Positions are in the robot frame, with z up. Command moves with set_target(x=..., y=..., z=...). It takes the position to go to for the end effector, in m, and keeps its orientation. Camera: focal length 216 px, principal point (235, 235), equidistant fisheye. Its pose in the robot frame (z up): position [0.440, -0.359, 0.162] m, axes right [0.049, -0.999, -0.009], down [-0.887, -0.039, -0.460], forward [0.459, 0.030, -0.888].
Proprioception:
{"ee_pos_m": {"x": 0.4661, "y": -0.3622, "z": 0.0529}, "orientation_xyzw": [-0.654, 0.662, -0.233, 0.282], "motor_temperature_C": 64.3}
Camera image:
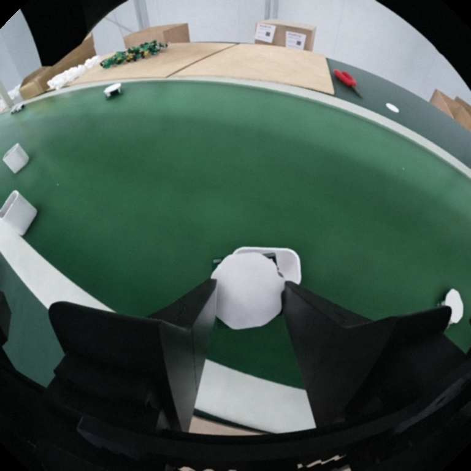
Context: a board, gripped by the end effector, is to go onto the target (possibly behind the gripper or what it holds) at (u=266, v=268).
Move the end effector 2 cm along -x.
set_target(x=0.4461, y=-0.3622, z=0.0529)

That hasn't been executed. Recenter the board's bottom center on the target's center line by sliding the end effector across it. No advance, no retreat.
set_target(x=0.4813, y=-0.3732, z=0.0529)
